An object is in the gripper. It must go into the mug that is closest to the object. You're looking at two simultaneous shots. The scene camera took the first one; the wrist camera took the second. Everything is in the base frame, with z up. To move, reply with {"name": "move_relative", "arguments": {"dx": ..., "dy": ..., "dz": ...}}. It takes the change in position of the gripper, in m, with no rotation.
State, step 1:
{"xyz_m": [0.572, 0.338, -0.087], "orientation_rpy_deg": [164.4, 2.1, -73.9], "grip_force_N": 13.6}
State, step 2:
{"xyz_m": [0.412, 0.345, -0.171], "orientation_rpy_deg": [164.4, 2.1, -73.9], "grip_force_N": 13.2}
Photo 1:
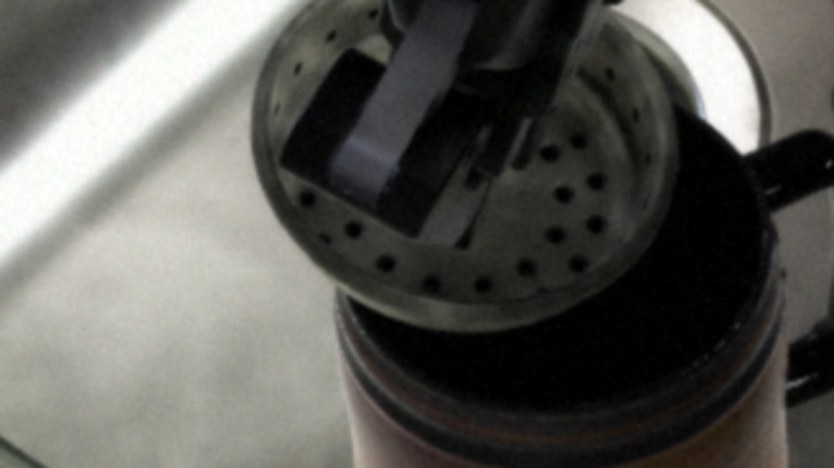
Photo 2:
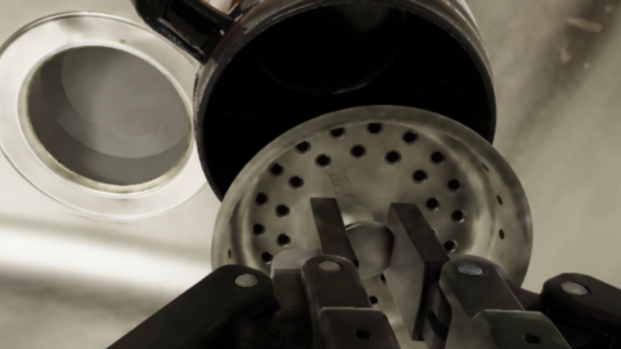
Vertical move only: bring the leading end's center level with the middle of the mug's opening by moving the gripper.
{"name": "move_relative", "arguments": {"dx": 0.000, "dy": 0.000, "dz": -0.010}}
